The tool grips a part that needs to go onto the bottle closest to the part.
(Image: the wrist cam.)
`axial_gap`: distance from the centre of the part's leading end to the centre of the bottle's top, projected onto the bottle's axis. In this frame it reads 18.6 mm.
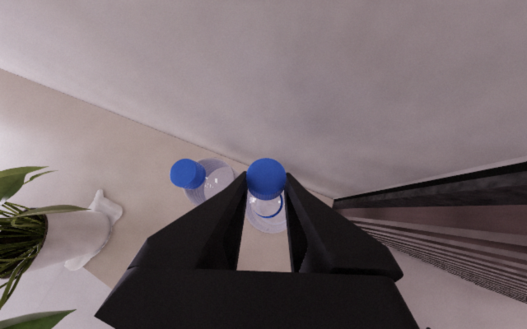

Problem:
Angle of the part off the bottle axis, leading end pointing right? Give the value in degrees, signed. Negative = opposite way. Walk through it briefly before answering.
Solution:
Leading end at [265, 181]
10 mm back along its center line: [266, 176]
If it were straight, that would be at [264, 179]
The difference has a component of 1.7 px right
At about 1.4 px/mm, that's 1.7 / 1.4 = 1.2 mm
Its back end leans asin(1.2 / 10) = 7° that way, so its leading end points left
=> -7
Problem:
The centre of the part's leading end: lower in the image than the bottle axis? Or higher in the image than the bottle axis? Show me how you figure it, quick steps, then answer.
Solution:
Leading end at [265, 181], bottle at [265, 200]
Gap along the axis ≈ 18.6 mm
Pushed straight on, it lands at [268, 185]
Its miss has a component of 15.6 px toward the top of the picture
Scale that way ≈ 1.15 px/mm
Offset = 15.6 / 1.15 = 13.6 mm
=> higher
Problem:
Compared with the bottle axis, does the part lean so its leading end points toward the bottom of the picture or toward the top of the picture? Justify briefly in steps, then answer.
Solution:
Leading end at [265, 181]
10 mm back along its center line: [266, 176]
If it were straight, that would be at [264, 179]
The difference has a component of 2.8 px toward the top of the picture
At about 1.38 px/mm, that's 2.8 / 1.38 = 2.0 mm
Its back end leans asin(2.0 / 10) = 12° that way, so its leading end points toward the bottom of the picture
=> down
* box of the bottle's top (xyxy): [251, 185, 280, 216]
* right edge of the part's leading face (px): [285, 182]
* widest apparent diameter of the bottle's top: 30 px
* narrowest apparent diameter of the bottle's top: 29 px
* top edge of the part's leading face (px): [265, 164]
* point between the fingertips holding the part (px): [266, 178]
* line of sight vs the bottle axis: 7°
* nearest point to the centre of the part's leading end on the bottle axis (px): [262, 199]
